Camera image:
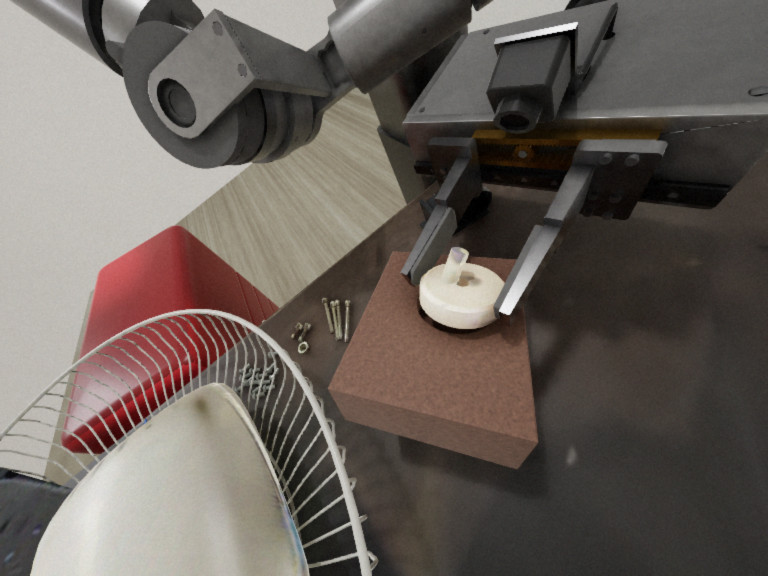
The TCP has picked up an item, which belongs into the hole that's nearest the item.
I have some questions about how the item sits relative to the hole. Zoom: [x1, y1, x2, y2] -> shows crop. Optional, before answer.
[390, 220, 550, 380]
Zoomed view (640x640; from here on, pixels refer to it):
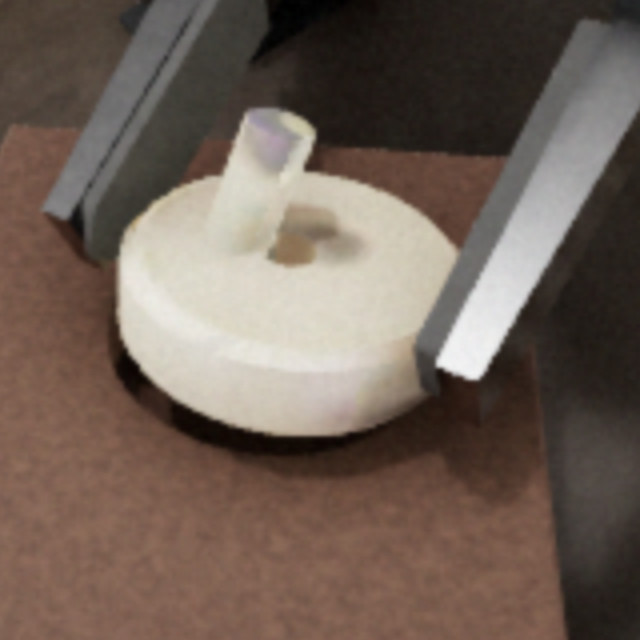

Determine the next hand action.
Swing the item's tail end 6° towards the camera, pivoting on its leading end. Move the item 2.0 mm left and 4.2 mm away from the camera. Then guide it straight in.
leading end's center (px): (278, 327)
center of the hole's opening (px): (262, 331)
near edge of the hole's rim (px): (250, 454)
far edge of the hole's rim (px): (271, 231)
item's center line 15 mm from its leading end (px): (291, 230)
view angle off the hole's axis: 45°
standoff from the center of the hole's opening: 5.2 mm
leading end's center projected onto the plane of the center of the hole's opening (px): (276, 354)
